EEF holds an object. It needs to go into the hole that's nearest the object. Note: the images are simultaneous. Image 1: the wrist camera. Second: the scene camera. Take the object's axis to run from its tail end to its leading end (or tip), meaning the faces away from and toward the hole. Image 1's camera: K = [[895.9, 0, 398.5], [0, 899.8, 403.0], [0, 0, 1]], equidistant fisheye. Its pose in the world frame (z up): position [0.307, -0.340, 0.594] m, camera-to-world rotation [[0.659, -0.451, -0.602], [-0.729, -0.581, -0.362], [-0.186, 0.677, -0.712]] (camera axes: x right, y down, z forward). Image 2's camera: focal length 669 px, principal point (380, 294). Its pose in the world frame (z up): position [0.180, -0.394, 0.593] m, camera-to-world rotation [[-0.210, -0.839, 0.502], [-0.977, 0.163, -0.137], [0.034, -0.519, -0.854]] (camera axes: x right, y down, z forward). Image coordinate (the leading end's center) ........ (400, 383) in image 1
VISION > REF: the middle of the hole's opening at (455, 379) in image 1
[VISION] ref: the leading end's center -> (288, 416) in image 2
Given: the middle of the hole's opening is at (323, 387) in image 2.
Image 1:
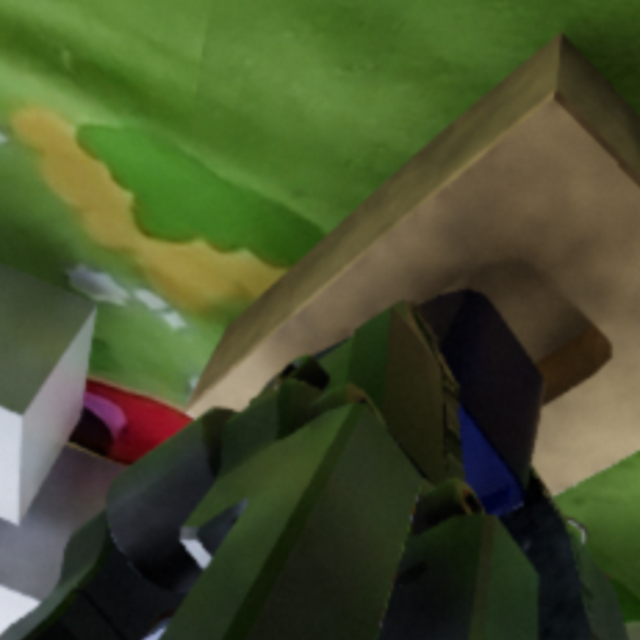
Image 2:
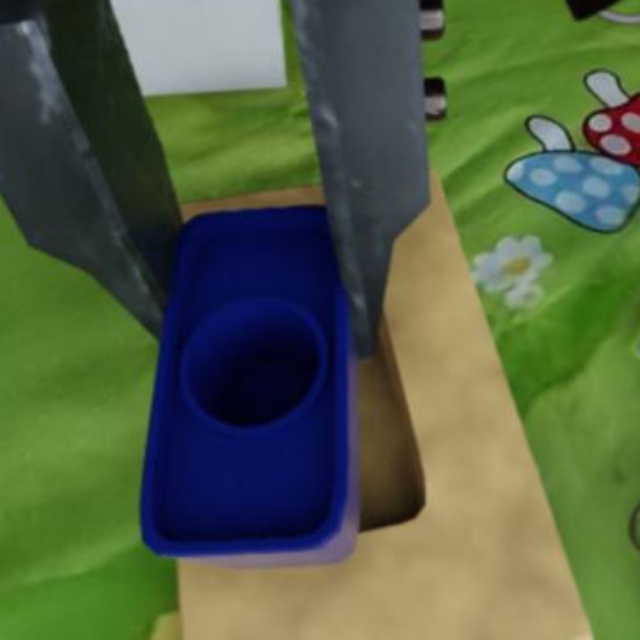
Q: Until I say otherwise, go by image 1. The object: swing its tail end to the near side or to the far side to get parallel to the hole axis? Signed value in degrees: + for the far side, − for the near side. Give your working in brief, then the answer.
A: Leading end at (400, 383)
10 mm back along its center line: (381, 423)
If it were straight, that would be at (388, 427)
The difference has a component of 1.9 px to the near side
At about 4.53 px/mm, that's 1.9 / 4.53 = 0.4 mm
Its tail end leans asin(0.4 / 10) = 2° that way, so its leading end points to the far side
Answer: 2

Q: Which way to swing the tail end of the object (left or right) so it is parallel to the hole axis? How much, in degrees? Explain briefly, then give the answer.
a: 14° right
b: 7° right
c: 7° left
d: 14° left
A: Leading end at (400, 383)
10 mm back along its center line: (381, 423)
If it were straight, that would be at (388, 427)
The difference has a component of 7.7 px left
At about 6.51 px/mm, that's 7.7 / 6.51 = 1.2 mm
Its tail end leans asin(1.2 / 10) = 7° that way, so its leading end points right
Answer: b

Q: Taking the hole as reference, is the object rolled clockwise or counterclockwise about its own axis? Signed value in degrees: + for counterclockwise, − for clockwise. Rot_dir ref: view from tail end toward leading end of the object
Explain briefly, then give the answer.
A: Across its leading end, its midline runs from (358, 329) to (440, 435)
Matched to the hole, that would run from (349, 334) to (449, 431)
So it's rolled about 10° clockwise
Answer: -10
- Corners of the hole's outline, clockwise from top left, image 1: (301, 400), (508, 242), (626, 355), (412, 484)
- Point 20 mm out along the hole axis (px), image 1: (435, 468)
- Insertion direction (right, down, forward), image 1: [0.19, -0.68, 0.71]
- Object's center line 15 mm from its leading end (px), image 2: (267, 383)
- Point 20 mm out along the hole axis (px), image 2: (318, 333)
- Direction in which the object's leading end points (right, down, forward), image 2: [0.08, 0.47, 0.88]
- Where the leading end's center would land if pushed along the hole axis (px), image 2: (290, 423)
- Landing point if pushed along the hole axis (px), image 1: (404, 370)

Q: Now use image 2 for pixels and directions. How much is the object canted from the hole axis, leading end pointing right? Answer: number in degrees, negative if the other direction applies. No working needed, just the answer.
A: 7
